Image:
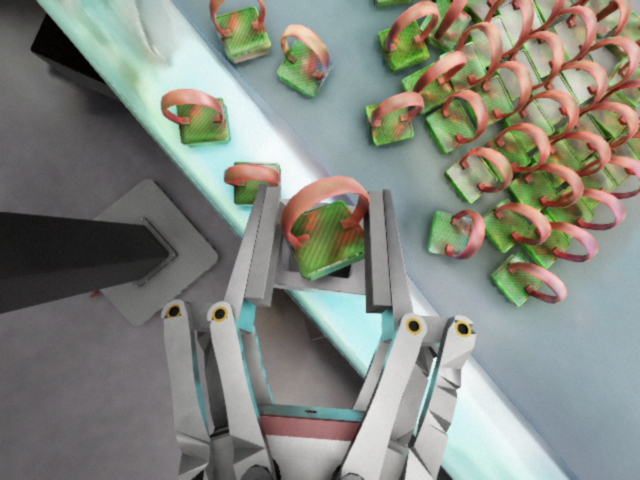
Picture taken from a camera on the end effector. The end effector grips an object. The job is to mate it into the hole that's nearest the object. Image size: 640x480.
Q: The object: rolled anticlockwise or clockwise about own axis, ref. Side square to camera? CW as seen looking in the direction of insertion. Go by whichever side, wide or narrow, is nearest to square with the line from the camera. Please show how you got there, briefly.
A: Across its leading end, its midline runs from (291, 255) to (356, 230)
Square to the camera, that would run from (289, 241) to (361, 243)
So it's rolled about 26° anticlockwise
Answer: anticlockwise
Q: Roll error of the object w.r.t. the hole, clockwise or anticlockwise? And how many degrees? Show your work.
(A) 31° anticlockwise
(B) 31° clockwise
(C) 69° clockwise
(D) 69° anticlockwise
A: Across its leading end, its midline runs from (291, 255) to (356, 230)
Matched to the hole, that would run from (290, 238) to (361, 245)
So it's rolled about 31° anticlockwise
Answer: A
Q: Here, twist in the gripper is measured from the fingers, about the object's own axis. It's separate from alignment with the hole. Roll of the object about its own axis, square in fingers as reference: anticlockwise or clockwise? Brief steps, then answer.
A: Across its leading end, its midline runs from (291, 255) to (356, 230)
Square in the fingers, that would run from (289, 240) to (361, 243)
So it's rolled about 28° anticlockwise
Answer: anticlockwise
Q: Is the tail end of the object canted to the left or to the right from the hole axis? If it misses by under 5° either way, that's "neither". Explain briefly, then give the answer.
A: Leading end at (325, 242)
30 mm back along its center line: (326, 211)
If it were straight, that would be at (325, 226)
The difference has a component of 1.4 px to the right
At about 1.93 px/mm, that's 1.4 / 1.93 = 0.7 mm
Its tail end leans asin(0.7 / 30) = 1° that way, so its leading end points to the left
Answer: neither
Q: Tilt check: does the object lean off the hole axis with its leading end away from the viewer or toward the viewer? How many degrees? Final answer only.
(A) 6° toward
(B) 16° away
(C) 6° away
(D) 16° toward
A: D
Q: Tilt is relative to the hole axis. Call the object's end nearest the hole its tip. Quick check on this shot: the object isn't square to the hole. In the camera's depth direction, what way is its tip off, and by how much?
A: Toward the camera, 16°
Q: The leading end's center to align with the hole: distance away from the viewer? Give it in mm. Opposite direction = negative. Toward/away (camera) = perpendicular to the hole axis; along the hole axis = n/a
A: 2.7
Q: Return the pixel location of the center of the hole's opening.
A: (320, 243)
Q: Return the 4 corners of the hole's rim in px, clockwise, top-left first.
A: (288, 210), (360, 217), (355, 279), (277, 269)
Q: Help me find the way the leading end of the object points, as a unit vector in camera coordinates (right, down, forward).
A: [0.01, 0.54, 0.84]
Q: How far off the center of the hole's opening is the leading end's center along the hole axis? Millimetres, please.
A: Can't tell exactly at this size: about 6 to 23 mm. A closer look would help.
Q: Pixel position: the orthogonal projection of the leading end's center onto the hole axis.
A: (319, 238)
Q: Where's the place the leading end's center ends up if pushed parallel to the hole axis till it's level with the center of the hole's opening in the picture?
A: (325, 246)
